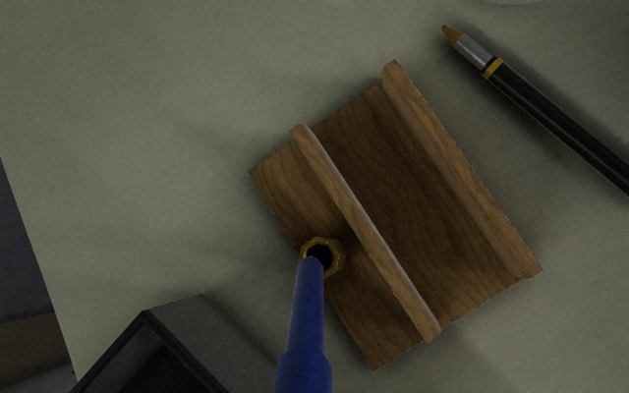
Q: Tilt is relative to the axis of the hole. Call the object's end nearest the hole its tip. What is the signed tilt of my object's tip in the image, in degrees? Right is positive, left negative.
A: -8°
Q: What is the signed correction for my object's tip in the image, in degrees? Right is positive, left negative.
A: 8°
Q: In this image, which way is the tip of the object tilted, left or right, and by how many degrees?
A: Left, 8 degrees
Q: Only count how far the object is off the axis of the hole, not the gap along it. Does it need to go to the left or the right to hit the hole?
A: right
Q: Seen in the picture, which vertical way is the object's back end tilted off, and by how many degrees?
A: Down, 14°
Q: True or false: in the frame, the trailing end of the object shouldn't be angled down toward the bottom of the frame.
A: True
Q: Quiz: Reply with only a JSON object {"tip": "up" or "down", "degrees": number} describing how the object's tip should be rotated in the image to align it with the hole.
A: {"tip": "down", "degrees": 14}
